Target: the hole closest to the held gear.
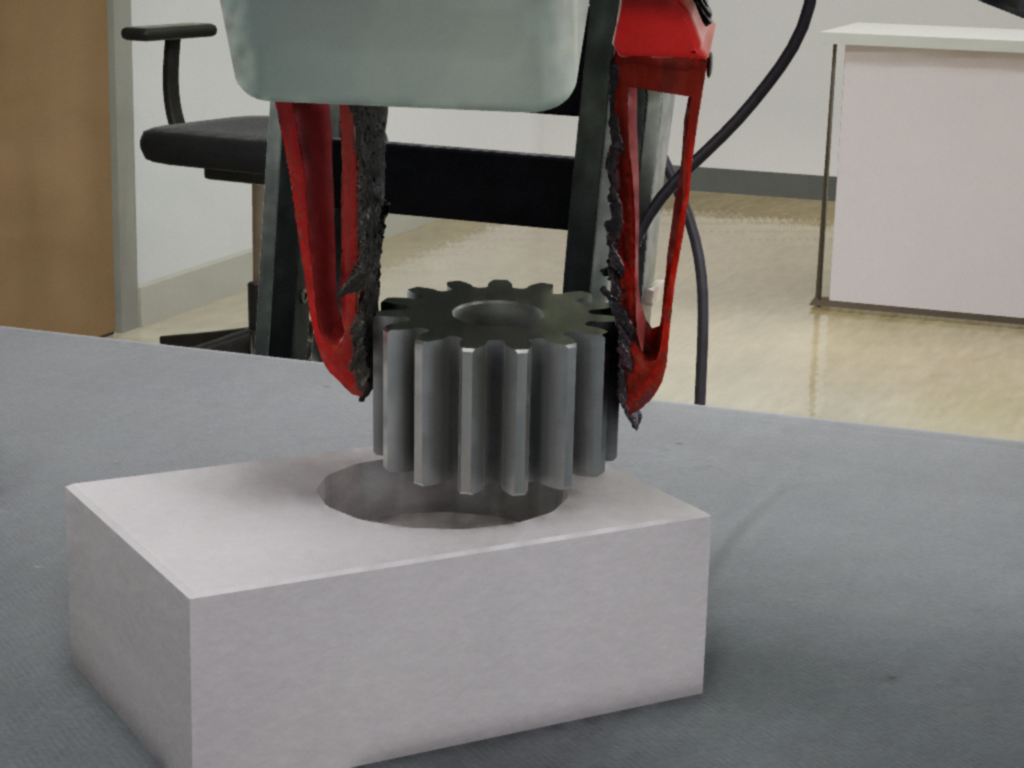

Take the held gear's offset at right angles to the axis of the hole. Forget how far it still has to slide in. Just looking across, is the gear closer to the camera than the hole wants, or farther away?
closer
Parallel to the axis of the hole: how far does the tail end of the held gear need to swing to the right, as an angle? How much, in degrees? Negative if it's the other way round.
0
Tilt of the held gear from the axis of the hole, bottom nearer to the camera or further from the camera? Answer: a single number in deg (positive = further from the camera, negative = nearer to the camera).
5
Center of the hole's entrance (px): [442, 489]
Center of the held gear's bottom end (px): [495, 451]
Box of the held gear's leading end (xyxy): [373, 410, 615, 496]
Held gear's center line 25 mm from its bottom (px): [497, 313]
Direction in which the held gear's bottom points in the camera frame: [-0.02, 0.95, 0.32]
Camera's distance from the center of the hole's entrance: 34.1 cm
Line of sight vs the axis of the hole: 73°
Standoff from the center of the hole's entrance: 8 mm
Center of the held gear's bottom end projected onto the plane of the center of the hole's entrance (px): [494, 493]
